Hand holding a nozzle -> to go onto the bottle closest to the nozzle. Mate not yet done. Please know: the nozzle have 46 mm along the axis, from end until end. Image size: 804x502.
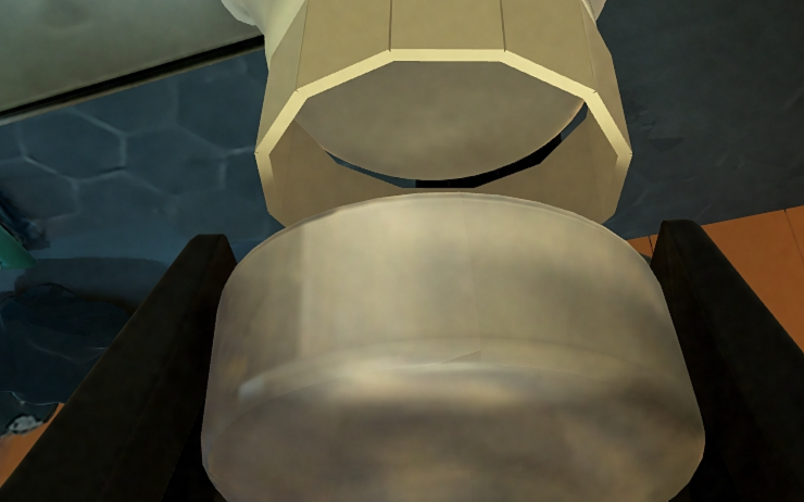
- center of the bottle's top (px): x=442, y=184
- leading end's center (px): x=439, y=316
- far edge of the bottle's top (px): x=444, y=282
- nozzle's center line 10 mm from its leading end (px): x=439, y=410
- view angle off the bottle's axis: 51°
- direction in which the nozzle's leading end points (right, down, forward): [0.02, -0.75, 0.66]
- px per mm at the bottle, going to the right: 9.5
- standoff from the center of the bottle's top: 12.1 mm
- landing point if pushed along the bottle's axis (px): x=438, y=220
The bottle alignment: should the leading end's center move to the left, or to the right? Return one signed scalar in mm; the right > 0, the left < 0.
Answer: 0.6
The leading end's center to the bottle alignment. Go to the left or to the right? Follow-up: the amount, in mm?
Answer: 0.6 mm right
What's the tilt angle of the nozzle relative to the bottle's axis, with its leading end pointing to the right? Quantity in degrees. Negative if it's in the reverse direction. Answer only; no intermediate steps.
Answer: 1
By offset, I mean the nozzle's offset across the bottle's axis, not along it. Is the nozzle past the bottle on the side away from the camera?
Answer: Yes
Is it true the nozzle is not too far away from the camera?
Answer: No
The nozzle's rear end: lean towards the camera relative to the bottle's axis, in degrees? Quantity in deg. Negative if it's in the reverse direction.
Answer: 1
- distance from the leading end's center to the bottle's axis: 6.4 mm
